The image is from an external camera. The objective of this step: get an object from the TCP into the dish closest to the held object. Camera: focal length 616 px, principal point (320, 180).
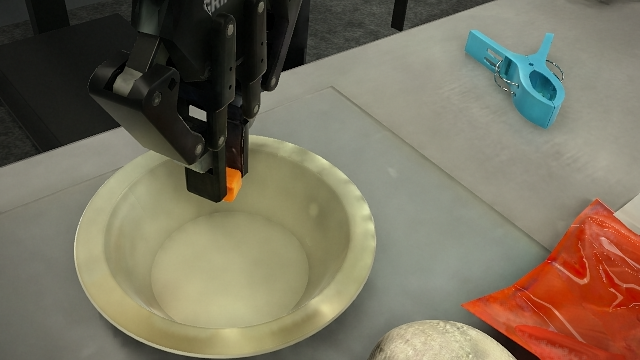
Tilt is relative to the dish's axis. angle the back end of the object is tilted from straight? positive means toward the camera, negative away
-4°
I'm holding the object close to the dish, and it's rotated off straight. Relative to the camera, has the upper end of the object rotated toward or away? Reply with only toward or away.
away
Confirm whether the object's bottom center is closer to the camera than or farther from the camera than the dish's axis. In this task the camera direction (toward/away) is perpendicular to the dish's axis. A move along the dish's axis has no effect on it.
Farther
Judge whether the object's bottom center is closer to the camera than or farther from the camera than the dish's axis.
Farther
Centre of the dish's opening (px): (229, 225)
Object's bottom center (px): (220, 191)
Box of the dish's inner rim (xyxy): [103, 148, 348, 327]
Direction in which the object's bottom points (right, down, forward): [0.00, 0.78, 0.63]
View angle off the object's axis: 50°
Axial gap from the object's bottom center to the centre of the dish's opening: 0.009 m
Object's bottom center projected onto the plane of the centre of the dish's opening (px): (221, 202)
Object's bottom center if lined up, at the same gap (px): (229, 213)
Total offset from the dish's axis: 0.018 m
